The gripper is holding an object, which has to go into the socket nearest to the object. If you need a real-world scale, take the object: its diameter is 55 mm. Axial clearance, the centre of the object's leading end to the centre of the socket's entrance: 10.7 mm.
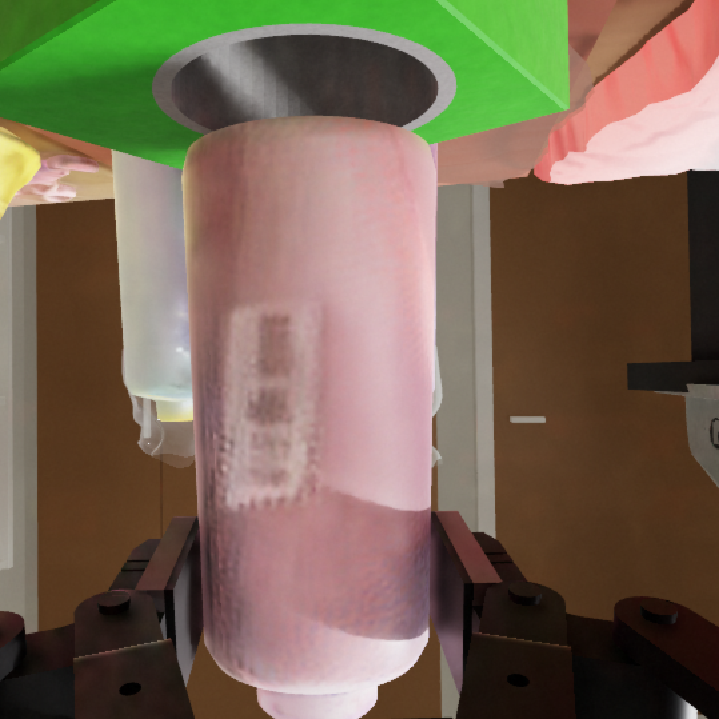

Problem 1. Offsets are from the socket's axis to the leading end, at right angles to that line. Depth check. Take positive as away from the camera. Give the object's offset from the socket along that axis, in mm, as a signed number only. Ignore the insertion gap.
+3.0
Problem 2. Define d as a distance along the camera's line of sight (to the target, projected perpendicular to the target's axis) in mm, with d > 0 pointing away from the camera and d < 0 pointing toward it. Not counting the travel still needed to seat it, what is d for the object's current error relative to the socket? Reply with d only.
3.0
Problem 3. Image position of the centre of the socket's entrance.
(304, 100)
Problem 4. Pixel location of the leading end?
(308, 153)
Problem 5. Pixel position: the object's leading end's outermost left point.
(188, 155)
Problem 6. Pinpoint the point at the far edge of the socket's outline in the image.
(305, 144)
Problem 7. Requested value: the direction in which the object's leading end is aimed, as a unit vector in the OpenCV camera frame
[-0.02, -1.00, 0.01]
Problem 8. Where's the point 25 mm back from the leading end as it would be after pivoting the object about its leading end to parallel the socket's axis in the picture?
(310, 266)
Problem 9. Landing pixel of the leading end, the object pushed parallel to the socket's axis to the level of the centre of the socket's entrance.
(308, 105)
